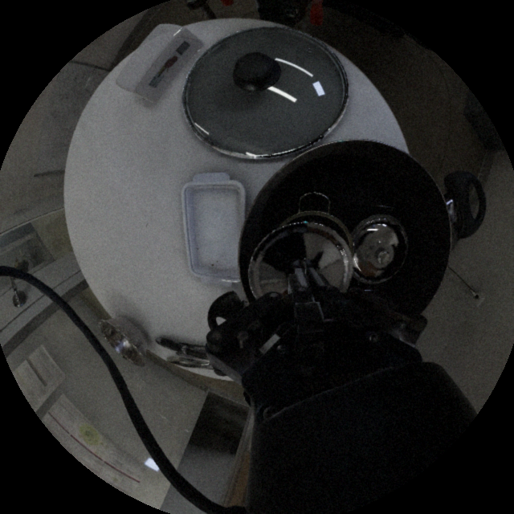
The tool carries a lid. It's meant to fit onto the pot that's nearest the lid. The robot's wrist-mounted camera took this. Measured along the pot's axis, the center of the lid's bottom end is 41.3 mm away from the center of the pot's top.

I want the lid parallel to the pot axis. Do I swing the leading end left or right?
right
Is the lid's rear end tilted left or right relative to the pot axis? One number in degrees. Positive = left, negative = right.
-9
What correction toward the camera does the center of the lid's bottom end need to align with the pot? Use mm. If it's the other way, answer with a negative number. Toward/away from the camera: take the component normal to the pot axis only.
2
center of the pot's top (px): (311, 254)
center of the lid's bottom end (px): (302, 275)
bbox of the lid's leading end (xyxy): [248, 221, 351, 317]
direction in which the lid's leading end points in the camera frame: [0.05, -0.34, 0.94]
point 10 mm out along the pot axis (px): (312, 258)
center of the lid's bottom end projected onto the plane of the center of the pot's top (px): (301, 257)
